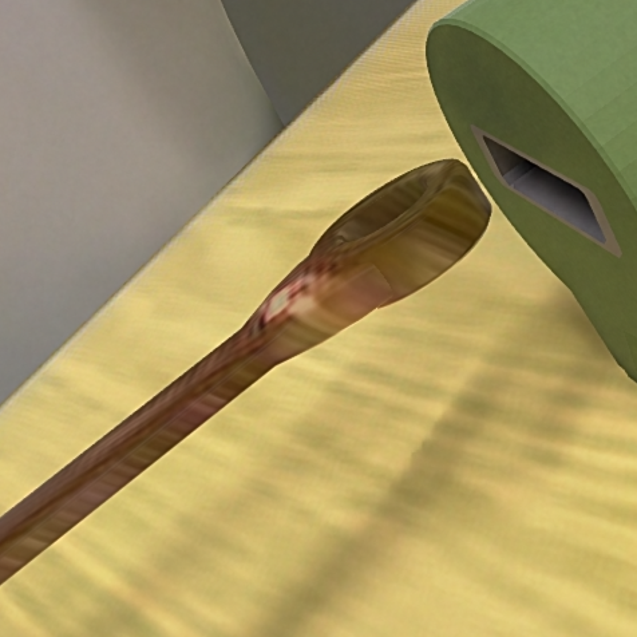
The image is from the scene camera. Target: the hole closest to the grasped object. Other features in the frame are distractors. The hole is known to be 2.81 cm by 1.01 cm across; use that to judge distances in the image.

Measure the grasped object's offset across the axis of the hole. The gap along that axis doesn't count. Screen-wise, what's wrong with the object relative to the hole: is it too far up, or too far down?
It's too far up on the screen.
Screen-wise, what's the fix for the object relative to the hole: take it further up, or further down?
Take it further down on the screen.
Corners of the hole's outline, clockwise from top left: (480, 133), (583, 191), (609, 247), (505, 183)
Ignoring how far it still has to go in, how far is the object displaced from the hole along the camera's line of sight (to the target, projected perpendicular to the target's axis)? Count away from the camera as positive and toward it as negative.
+4.9 mm
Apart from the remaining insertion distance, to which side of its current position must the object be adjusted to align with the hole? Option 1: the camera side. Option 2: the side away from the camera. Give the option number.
1
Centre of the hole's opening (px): (540, 186)
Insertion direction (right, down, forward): [0.79, -0.58, 0.19]
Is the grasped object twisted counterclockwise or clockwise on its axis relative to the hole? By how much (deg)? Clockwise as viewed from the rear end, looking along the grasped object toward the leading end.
15° counterclockwise
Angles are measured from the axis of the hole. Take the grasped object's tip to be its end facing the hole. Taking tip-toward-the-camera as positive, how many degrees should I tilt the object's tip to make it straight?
5 degrees
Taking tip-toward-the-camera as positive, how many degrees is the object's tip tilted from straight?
-5 degrees
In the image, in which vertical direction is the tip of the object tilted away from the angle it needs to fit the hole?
Up
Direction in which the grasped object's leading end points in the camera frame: [0.75, -0.59, 0.29]
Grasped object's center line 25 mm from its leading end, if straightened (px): (331, 279)
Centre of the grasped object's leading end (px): (469, 179)
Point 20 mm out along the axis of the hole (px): (430, 268)
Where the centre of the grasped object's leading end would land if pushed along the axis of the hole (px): (504, 153)
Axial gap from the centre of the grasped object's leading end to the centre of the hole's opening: 6.8 mm
